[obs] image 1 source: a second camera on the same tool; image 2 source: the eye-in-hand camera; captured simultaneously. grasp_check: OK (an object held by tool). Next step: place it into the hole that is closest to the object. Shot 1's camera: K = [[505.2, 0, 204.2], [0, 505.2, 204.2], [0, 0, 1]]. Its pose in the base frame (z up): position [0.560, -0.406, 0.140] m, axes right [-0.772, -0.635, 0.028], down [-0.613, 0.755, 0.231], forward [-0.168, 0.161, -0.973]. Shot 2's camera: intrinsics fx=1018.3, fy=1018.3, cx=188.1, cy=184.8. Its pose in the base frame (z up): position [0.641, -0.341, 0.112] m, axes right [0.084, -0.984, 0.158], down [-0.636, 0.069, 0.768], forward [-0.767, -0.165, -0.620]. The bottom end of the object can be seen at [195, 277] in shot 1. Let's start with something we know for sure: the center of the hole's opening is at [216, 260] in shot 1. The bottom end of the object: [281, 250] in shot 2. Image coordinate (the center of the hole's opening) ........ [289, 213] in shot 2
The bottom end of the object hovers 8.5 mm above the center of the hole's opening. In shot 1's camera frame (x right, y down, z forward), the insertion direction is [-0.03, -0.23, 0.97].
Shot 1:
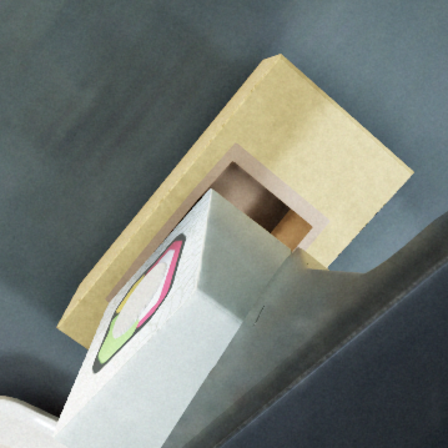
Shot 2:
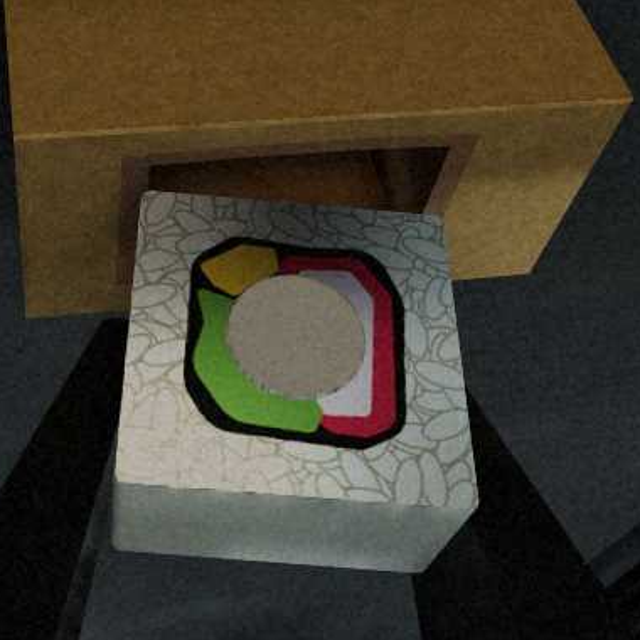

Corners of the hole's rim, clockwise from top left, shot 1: [231, 159], [314, 228], [202, 353], [119, 292]
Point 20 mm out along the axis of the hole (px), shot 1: [221, 295]
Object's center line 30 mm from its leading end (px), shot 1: [179, 374]
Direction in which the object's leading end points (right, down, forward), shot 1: [0.07, -0.40, 0.91]
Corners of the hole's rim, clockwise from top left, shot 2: [149, 163], [452, 143], [405, 254], [140, 276]
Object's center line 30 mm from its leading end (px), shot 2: [282, 467]
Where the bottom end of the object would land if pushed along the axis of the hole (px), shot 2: [267, 200]
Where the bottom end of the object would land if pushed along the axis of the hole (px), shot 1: [195, 263]
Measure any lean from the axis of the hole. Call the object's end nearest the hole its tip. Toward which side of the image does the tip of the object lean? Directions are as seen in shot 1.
Right
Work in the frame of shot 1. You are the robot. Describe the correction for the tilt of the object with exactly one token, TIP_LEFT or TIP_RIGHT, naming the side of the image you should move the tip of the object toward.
TIP_LEFT
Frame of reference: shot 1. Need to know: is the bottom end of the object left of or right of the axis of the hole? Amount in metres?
Left, 0.005 m
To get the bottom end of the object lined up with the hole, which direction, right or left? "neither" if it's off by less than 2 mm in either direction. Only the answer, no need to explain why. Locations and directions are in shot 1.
Right
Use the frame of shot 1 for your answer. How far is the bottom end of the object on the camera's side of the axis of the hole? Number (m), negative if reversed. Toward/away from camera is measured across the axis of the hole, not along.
0.000
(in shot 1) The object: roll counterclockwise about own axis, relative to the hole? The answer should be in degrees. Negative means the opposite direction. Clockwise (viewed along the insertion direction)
1
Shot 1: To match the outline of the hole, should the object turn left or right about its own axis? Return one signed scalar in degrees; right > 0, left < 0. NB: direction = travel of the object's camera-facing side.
1
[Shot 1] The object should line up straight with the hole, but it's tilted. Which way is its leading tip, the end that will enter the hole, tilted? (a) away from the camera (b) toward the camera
b
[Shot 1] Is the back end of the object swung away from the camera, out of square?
Yes
